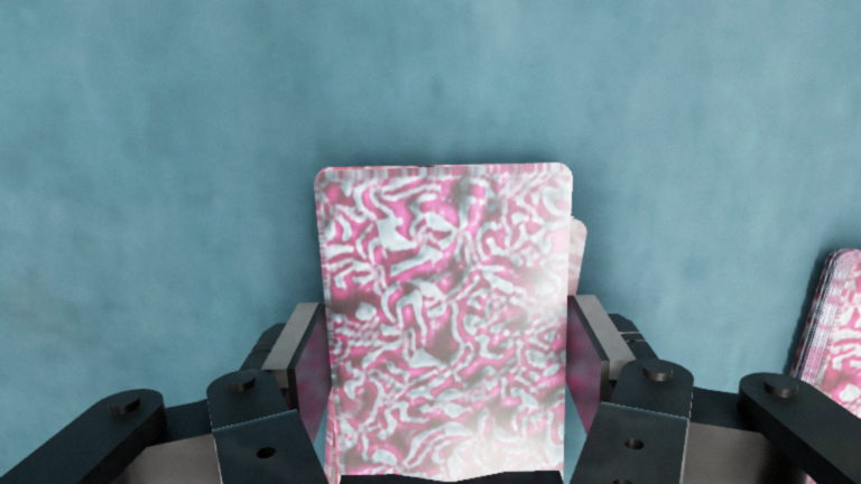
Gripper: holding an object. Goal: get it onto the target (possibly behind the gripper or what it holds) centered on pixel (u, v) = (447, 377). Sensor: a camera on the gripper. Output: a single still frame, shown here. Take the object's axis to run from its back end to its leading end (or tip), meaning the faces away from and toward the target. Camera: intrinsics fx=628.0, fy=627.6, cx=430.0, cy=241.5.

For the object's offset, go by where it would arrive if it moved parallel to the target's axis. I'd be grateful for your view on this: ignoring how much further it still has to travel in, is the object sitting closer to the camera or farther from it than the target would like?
closer

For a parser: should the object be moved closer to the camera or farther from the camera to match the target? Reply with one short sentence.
It should be moved farther from the camera.

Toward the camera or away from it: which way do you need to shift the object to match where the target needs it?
Away

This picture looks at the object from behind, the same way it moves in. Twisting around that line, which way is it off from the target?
Counterclockwise.

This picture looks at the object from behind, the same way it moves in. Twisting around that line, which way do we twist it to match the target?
Clockwise.

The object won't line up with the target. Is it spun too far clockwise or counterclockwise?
It's spun 7° too far counterclockwise.
